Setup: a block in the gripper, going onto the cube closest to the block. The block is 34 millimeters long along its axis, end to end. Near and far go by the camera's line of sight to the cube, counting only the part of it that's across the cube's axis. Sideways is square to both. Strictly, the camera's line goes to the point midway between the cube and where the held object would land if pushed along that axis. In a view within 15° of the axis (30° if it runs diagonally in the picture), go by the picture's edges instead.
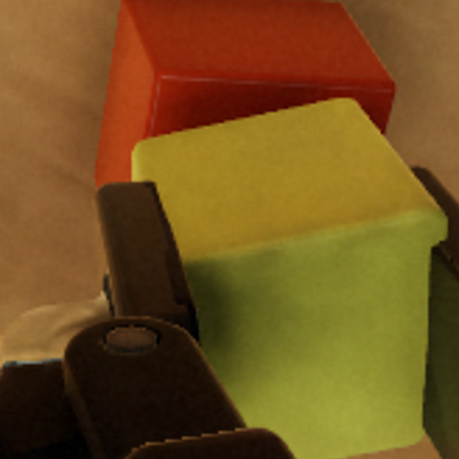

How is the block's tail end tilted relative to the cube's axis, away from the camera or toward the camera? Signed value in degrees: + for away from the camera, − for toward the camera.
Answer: -7.2
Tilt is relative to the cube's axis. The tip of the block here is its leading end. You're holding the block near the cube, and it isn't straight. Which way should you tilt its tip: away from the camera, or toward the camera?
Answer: toward
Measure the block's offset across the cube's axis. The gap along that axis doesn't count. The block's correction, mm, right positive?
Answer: 3.6 mm
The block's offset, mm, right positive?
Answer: -3.6 mm
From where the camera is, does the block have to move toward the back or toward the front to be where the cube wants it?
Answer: back
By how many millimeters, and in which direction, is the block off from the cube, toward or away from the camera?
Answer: 2.8 mm toward the camera
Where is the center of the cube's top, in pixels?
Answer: (256, 185)
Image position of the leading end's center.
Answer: (241, 218)
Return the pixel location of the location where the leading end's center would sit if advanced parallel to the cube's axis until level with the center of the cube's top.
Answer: (224, 180)
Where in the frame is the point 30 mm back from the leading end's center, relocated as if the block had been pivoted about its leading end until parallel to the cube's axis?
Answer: (305, 363)
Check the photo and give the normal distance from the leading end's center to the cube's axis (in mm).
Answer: 4.6 mm
